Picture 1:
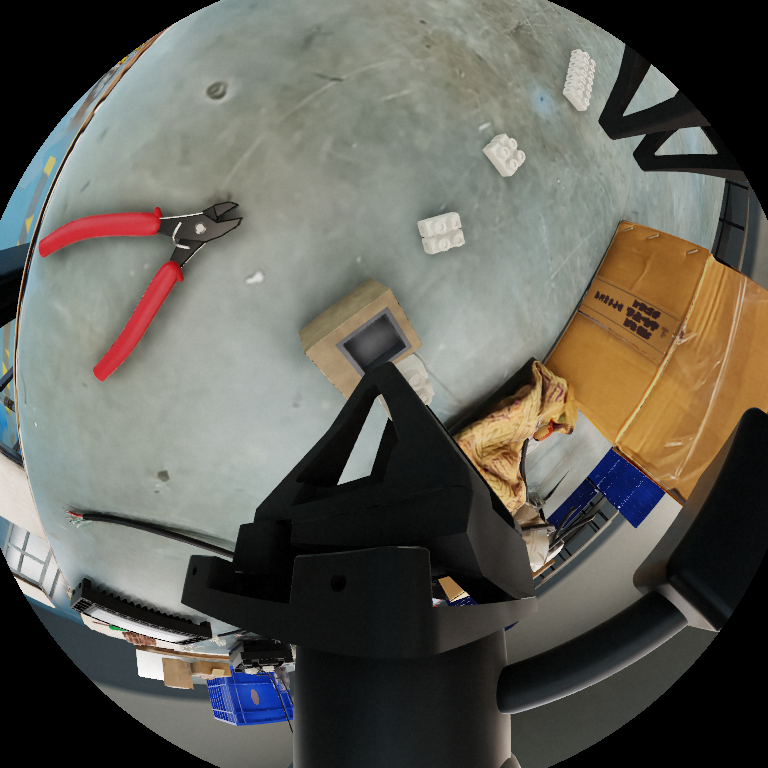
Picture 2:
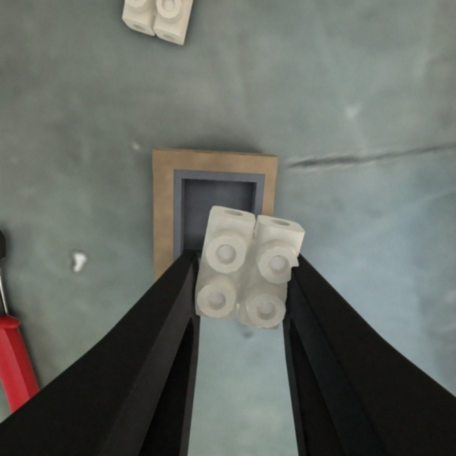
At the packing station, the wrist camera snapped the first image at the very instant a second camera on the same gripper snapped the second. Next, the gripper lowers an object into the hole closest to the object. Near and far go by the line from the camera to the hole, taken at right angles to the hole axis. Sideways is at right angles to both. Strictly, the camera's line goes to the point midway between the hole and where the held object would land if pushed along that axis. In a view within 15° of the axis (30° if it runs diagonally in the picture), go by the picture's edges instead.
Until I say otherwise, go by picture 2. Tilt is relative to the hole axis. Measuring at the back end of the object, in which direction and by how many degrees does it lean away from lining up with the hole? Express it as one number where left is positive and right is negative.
+3°

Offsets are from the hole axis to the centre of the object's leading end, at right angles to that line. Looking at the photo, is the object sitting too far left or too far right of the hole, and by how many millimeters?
Too far right, 7 mm

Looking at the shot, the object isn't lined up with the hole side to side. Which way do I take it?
Left

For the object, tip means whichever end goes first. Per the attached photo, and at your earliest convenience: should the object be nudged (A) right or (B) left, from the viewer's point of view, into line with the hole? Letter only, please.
B

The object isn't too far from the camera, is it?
Yes, it is.

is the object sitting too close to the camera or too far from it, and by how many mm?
too far from the camera, 4 mm

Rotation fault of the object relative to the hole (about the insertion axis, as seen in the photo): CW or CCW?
CW

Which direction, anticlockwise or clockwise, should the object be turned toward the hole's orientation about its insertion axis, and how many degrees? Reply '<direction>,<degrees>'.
anticlockwise,8

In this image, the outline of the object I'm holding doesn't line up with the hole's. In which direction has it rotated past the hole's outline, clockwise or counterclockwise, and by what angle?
Clockwise, 8°.
